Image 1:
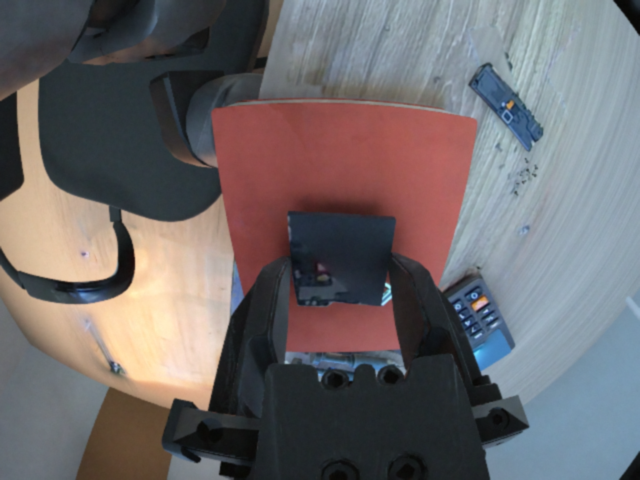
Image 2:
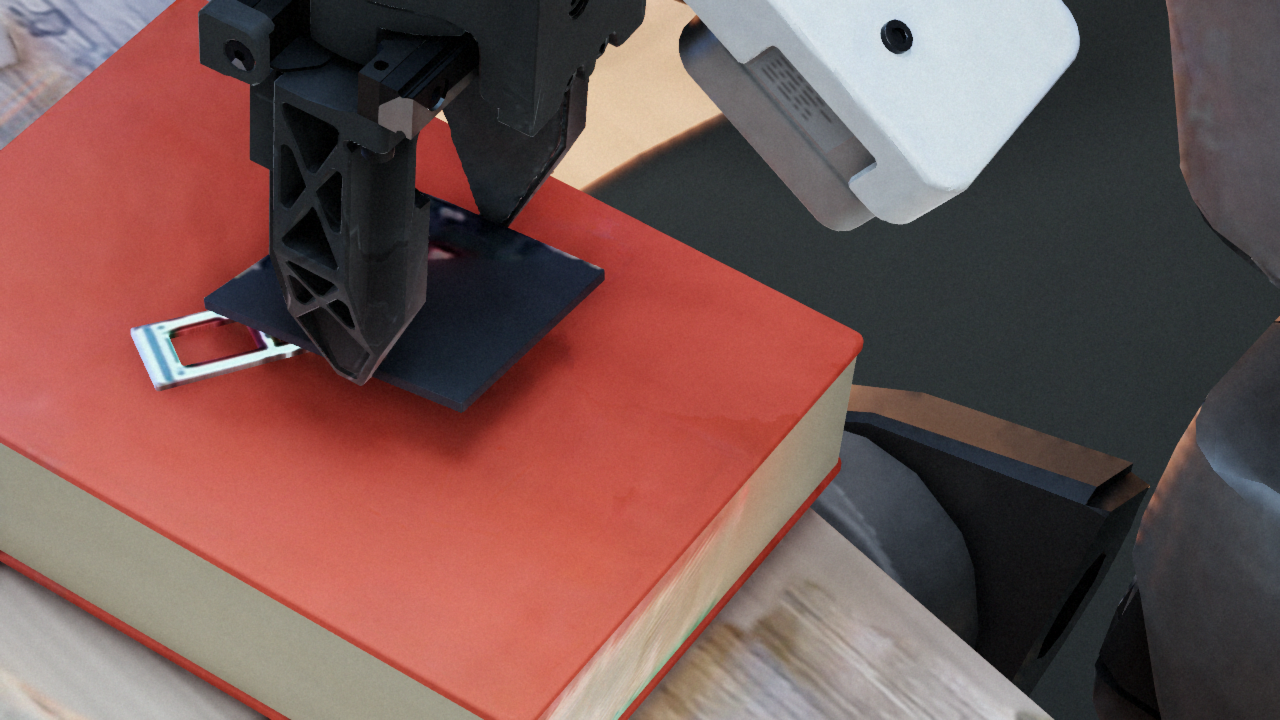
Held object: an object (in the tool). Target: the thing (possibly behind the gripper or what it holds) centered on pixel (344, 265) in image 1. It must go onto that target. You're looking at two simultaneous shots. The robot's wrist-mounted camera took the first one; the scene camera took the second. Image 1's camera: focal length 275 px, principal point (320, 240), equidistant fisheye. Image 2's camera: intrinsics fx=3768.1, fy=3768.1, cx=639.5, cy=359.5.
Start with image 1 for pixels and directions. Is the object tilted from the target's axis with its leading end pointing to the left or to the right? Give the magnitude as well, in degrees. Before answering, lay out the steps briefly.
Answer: Leading end at (342, 264)
10 mm back along its center line: (343, 281)
If it were straight, that would be at (343, 279)
The difference has a component of 0.3 px to the left
At about 2.34 px/mm, that's 0.3 / 2.34 = 0.1 mm
Its back end leans asin(0.1 / 10) = 1° that way, so its leading end points to the right
=> 1° right

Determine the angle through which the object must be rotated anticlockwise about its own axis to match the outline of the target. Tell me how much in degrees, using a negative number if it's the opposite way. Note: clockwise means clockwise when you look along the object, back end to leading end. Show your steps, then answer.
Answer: Across its leading end, its midline runs from (292, 264) to (390, 264)
Matched to the target, that would run from (292, 265) to (390, 264)
So it's rolled about 1° clockwise
=> 1

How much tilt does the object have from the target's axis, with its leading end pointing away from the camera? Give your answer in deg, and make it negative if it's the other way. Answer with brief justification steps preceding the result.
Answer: If it were straight, the object would be seen about 38° from end-on
It's seen about 45° from end-on
Its back end leans 45 - 38 = 7° further from the camera, so its leading end points nearer to the camera
=> -7

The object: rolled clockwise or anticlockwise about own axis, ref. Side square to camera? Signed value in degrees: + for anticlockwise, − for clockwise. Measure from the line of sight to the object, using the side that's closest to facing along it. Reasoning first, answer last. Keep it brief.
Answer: Across its leading end, its midline runs from (292, 264) to (390, 264)
Square to the camera, that would run from (292, 269) to (391, 259)
So it's rolled about 8° clockwise
=> -8

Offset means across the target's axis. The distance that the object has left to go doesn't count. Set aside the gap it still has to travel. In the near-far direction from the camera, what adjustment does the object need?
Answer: Move it farther from the camera.
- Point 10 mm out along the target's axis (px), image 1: (345, 277)
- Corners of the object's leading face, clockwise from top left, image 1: (287, 210), (402, 212), (379, 302), (295, 303)
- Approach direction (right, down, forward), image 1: [-0.01, -0.54, 0.84]
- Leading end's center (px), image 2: (405, 293)
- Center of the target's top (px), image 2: (341, 328)
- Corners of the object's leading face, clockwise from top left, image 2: (205, 307), (351, 168), (605, 278), (463, 426)
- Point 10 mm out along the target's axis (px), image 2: (342, 292)
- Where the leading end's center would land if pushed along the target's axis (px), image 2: (402, 347)
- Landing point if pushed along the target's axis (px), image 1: (339, 246)

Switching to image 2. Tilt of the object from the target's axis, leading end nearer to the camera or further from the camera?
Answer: Nearer

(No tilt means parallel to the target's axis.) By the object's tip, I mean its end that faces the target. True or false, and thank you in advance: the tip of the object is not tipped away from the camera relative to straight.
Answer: True
